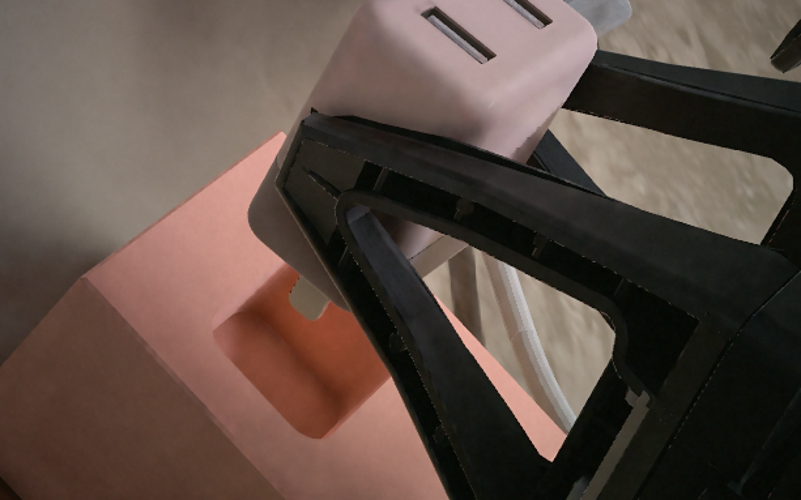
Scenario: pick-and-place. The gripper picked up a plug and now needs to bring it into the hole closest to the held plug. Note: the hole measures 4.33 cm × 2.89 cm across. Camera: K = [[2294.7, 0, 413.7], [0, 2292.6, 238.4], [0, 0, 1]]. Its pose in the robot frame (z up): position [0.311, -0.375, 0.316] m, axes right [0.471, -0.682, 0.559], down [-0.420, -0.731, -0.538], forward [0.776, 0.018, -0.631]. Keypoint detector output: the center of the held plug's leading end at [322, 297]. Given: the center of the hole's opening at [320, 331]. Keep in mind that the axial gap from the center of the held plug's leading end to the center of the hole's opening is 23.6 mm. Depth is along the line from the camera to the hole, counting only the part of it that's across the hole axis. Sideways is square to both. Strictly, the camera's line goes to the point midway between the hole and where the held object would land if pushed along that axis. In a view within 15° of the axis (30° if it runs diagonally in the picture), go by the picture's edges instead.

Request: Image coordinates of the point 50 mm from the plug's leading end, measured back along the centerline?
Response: [453, 75]
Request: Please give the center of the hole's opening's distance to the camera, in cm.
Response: 40.9 cm
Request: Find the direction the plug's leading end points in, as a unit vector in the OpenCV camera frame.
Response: [-0.42, 0.69, 0.58]
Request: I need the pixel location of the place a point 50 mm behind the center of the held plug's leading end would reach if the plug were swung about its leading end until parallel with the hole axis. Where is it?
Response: [499, 125]
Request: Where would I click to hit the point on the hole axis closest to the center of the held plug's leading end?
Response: [394, 261]
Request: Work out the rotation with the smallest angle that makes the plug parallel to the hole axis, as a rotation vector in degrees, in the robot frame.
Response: [12, -2, 0]
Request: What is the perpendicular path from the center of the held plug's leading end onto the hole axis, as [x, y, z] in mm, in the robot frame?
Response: [19.9, -3.5, 0.0]
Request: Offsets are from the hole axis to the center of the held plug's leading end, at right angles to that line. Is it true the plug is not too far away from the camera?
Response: Yes
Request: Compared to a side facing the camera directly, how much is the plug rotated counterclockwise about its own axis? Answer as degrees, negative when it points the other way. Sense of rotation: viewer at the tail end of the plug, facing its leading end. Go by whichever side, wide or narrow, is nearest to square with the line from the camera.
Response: -16
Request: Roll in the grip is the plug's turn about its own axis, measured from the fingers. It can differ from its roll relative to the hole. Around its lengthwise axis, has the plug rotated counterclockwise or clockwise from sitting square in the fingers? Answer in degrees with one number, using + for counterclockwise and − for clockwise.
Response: 1
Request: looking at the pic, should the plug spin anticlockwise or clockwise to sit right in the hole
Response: anticlockwise
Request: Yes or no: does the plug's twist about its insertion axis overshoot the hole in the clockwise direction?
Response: Yes
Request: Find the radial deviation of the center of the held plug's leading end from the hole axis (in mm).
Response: 20.2 mm
